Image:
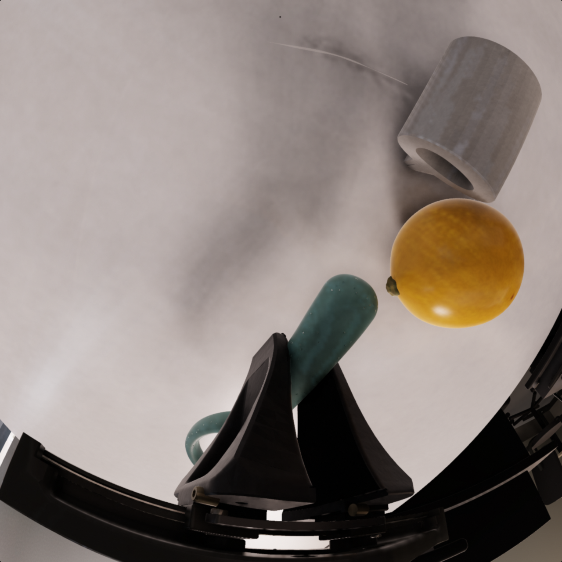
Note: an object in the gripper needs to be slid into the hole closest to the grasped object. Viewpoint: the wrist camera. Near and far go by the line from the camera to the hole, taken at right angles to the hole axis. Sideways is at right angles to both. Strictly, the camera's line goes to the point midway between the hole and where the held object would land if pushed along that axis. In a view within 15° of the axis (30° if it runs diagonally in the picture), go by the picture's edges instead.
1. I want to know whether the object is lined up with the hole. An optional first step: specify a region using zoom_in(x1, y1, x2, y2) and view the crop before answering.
zoom_in(130, 30, 460, 360)
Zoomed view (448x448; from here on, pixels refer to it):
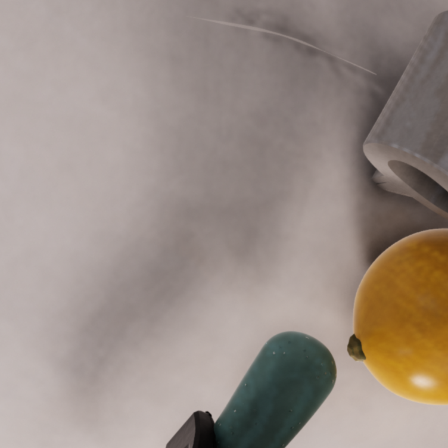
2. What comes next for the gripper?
Tilt the object's rear end 5 degrees away from the viewer, pivoting on its leading end. Move the object 3 mm to the right and 1 mm toward the viewer. Then push it straight in.
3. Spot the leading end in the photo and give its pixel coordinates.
(318, 341)
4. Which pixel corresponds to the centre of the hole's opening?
(428, 189)
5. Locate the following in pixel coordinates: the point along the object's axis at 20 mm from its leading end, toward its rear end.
(277, 395)
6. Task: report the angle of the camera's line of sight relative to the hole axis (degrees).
75
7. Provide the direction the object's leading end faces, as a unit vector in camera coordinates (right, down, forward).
[0.51, -0.79, -0.33]
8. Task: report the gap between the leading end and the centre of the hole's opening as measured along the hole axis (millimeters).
51
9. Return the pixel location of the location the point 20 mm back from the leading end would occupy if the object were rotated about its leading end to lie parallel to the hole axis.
(280, 394)
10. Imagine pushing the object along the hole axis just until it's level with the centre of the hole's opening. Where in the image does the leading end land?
(418, 183)
